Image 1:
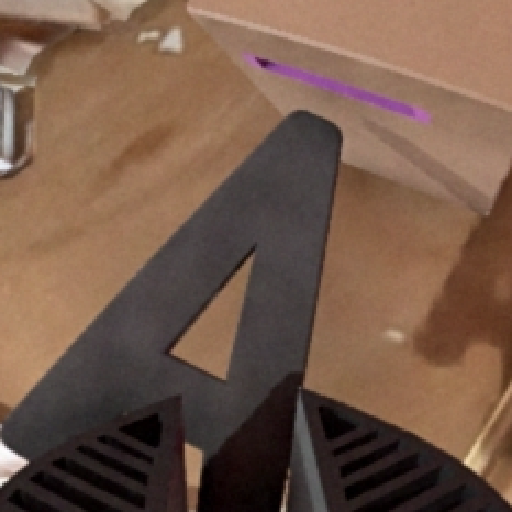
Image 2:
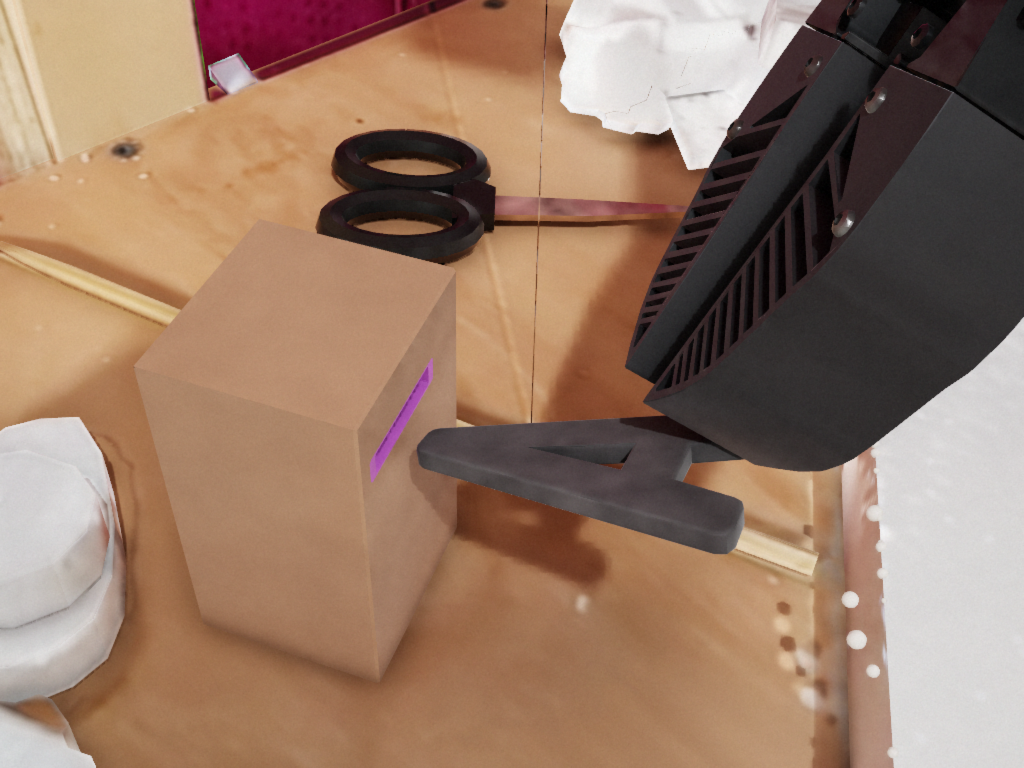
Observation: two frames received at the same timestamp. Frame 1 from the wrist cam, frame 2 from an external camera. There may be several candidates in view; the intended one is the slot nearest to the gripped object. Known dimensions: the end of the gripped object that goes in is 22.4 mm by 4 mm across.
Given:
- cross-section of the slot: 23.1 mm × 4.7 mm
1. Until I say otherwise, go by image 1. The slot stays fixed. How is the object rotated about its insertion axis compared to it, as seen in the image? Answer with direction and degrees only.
clockwise 14.7 degrees
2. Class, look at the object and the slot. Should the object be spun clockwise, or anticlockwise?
anticlockwise
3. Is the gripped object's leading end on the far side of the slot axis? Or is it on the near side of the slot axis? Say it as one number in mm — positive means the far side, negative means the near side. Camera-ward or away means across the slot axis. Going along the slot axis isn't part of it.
4.7
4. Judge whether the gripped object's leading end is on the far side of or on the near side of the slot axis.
far side
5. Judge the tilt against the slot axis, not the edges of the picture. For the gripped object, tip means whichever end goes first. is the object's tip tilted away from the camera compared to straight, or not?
yes
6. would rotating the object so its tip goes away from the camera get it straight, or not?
no
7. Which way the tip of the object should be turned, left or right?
It should be turned to the left.
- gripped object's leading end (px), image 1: [319, 121]
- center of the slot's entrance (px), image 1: [333, 85]
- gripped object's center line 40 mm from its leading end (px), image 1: [186, 386]
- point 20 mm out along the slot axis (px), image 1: [275, 224]
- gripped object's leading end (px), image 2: [423, 447]
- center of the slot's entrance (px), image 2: [403, 418]
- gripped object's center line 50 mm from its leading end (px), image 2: [705, 473]
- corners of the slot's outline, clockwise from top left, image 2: [428, 365], [428, 384], [376, 473], [374, 455]
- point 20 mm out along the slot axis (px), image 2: [511, 448]
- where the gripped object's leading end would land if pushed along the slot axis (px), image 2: [400, 440]
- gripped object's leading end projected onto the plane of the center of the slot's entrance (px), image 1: [330, 94]
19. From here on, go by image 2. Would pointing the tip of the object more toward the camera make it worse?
No
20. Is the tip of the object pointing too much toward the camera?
No
